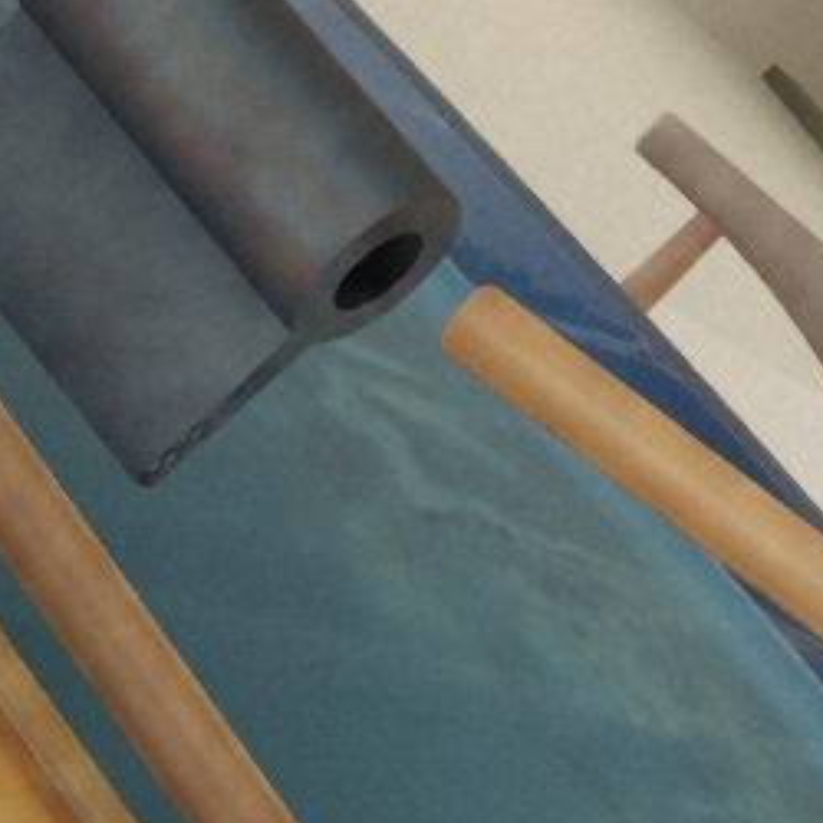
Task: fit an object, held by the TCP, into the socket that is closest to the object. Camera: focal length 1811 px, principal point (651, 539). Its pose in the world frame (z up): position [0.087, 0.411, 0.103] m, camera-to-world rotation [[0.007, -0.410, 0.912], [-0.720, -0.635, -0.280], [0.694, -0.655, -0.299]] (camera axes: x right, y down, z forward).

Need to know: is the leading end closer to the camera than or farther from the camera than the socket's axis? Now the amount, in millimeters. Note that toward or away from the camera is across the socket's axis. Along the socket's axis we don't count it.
Farther, 1.0 mm
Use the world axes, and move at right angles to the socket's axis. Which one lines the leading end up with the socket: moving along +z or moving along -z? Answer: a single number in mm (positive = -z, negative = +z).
2.7
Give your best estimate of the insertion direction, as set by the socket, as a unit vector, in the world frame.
[0.45, 0.89, 0.00]
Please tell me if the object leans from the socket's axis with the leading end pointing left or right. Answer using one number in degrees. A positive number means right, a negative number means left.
-12
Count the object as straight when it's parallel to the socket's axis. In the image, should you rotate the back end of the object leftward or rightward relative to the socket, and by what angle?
Leftward, 12°
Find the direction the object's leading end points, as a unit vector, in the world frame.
[0.34, 0.92, -0.19]
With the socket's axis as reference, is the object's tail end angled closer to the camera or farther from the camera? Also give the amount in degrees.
Farther, 3 degrees
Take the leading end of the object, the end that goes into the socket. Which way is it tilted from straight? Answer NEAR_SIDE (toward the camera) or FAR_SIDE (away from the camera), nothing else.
NEAR_SIDE
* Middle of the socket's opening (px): (378, 271)
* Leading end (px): (465, 316)
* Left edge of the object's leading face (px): (439, 350)
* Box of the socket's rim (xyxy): [333, 232, 422, 310]
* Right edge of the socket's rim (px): (421, 235)
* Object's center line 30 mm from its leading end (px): (748, 530)
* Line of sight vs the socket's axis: 69 degrees
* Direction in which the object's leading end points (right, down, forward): [-0.79, -0.60, 0.11]
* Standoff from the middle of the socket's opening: 7.6 mm
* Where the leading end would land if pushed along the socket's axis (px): (409, 251)
